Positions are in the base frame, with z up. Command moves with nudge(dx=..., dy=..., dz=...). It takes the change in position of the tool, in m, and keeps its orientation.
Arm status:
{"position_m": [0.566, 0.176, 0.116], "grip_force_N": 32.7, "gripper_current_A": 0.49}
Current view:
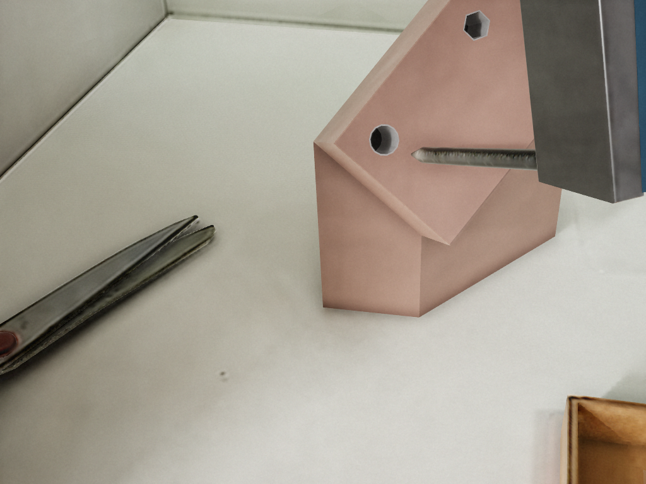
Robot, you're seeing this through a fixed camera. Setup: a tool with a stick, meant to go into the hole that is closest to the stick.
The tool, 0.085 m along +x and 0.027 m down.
nudge(dx=0.085, dy=0.000, dz=-0.027)
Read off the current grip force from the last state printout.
32.7 N
